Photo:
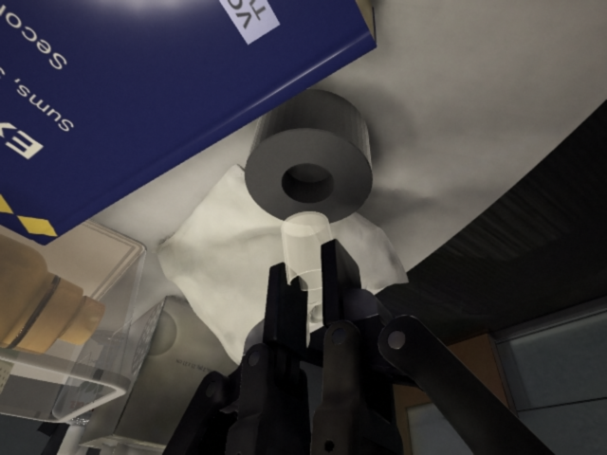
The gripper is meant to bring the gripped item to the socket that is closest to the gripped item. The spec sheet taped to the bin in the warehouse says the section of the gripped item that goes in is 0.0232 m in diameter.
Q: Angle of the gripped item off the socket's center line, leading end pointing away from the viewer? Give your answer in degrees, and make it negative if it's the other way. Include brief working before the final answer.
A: If it were straight, the gripped item would be seen about 49° from end-on
It's seen about 59° from end-on
Its rear end leans 59 - 49 = 10° away from the viewer, so its leading end points toward the viewer
Answer: -10
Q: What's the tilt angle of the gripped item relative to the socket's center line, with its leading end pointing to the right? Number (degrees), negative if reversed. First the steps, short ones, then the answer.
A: Leading end at [304, 223]
20 mm back along its center line: [311, 261]
If it were straight, that would be at [301, 258]
The difference has a component of 10.0 px to the right
At about 2.27 px/mm, that's 10.0 / 2.27 = 4.4 mm
Its rear end leans asin(4.4 / 20) = 13° that way, so its leading end points to the left
Answer: -13
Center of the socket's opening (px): [307, 184]
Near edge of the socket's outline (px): [309, 163]
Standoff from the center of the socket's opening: 27.2 mm
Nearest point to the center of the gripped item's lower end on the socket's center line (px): [304, 223]
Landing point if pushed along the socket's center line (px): [307, 184]
